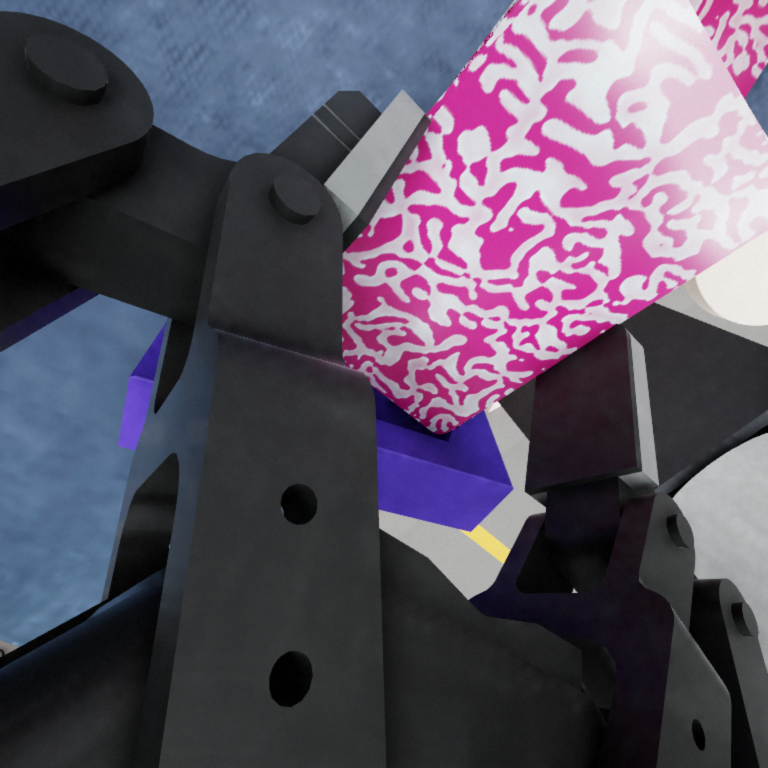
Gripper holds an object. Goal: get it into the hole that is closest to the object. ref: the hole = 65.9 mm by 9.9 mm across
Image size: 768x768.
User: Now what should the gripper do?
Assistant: Tilt the object's back end 16° left and 3° away from the camera, pivoting on its leading end. Roll it 8° counterclockwise, as seen from its back end. Then slide it straight in.
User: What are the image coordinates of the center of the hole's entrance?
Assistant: (351, 399)
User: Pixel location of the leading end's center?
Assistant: (364, 376)
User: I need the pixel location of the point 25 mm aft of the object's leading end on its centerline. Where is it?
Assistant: (431, 317)
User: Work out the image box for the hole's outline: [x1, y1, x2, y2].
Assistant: [228, 357, 451, 438]
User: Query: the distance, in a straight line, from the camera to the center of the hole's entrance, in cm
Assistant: 11.9 cm
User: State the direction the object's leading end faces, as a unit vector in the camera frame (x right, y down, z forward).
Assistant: [-0.64, 0.54, 0.54]
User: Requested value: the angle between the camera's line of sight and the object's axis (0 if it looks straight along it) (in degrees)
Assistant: 56
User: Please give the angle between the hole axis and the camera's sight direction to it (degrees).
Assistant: 54
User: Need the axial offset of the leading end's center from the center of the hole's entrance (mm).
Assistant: 8.7
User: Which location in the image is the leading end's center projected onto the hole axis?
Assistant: (364, 376)
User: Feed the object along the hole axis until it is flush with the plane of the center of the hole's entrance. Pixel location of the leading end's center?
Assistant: (351, 399)
